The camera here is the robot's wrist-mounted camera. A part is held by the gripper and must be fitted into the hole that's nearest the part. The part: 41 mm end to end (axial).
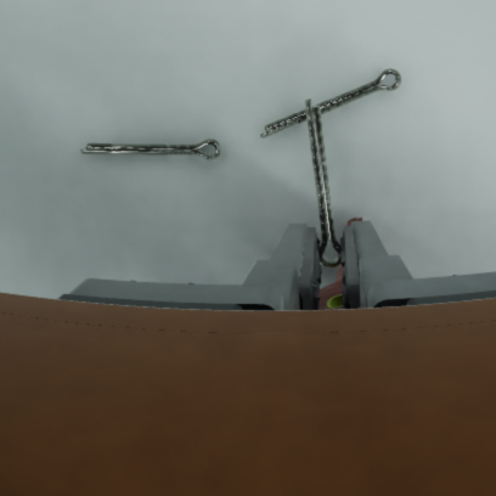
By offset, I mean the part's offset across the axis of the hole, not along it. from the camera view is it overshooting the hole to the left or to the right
to the left

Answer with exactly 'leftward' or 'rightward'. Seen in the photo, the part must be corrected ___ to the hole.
rightward

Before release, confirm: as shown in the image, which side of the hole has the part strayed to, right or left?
Left

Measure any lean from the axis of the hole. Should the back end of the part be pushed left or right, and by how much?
Left, 9.4°

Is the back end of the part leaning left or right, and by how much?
Right, 9.4°

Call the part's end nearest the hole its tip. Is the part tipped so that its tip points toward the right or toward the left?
Its tip points toward the left.

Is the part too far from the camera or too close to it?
Too close to the camera, by 2.0 mm.

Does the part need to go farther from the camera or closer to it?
Farther from the camera, by 2.0 mm.
